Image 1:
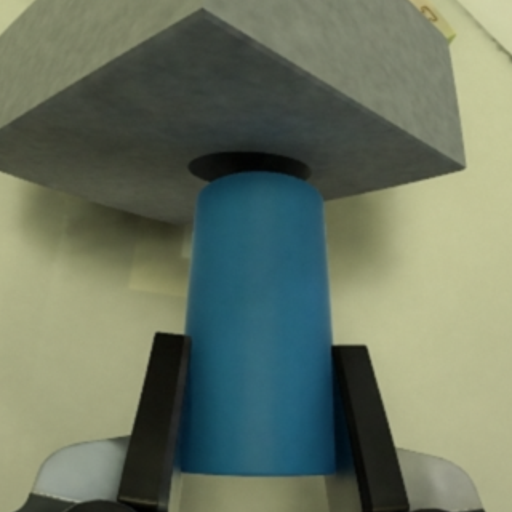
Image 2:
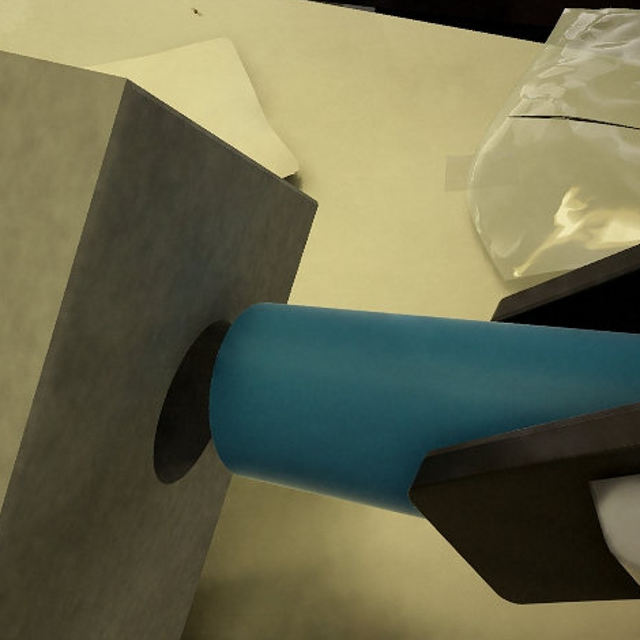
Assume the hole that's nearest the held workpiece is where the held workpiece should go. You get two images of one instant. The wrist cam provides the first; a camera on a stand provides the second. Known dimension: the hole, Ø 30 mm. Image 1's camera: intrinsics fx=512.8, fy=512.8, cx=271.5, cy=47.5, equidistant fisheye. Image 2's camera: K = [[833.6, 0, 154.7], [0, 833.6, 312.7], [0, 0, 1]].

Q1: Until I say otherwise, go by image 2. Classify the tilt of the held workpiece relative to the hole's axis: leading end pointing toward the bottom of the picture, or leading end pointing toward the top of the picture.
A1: Down

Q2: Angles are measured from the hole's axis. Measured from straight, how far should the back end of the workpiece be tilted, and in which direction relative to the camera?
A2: 13.2°, away from the camera

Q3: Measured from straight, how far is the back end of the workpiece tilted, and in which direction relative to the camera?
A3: 13.2°, toward the camera

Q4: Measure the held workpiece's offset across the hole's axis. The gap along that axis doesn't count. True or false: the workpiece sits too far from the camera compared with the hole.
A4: False

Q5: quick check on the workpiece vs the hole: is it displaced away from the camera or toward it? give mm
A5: toward the camera, 3 mm
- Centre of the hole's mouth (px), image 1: (249, 172)
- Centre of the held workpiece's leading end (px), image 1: (259, 205)
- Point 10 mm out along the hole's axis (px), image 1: (247, 212)
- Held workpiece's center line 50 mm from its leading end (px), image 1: (257, 430)
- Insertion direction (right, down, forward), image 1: [0.03, -0.85, 0.52]
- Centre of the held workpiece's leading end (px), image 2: (254, 389)
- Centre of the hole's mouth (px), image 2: (197, 402)
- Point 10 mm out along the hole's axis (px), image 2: (250, 423)
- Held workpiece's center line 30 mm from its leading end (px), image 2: (437, 417)
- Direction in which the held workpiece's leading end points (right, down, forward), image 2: [-0.80, -0.08, 0.59]
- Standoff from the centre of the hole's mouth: 10 mm
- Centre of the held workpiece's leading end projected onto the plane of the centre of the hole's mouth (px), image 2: (203, 369)
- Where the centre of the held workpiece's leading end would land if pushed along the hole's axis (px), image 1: (261, 165)
